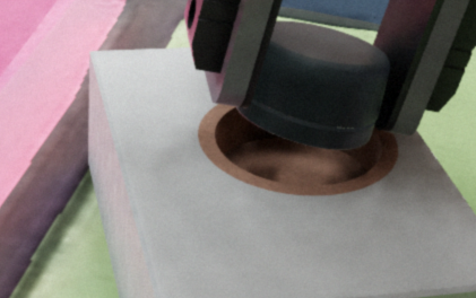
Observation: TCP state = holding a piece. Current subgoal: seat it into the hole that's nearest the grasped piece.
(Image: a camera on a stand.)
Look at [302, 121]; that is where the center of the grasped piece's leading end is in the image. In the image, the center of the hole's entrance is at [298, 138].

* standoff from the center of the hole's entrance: 3.9 mm
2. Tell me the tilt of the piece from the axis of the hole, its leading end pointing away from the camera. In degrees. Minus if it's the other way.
-11.1
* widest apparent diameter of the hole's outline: 167 px
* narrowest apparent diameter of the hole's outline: 86 px
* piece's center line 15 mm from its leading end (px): [319, 54]
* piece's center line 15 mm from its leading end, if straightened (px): [309, 58]
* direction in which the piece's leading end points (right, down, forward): [-0.24, 0.92, 0.32]
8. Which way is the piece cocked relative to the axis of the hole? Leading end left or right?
left
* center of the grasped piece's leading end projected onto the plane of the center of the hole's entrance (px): [300, 137]
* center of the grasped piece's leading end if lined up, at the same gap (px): [300, 122]
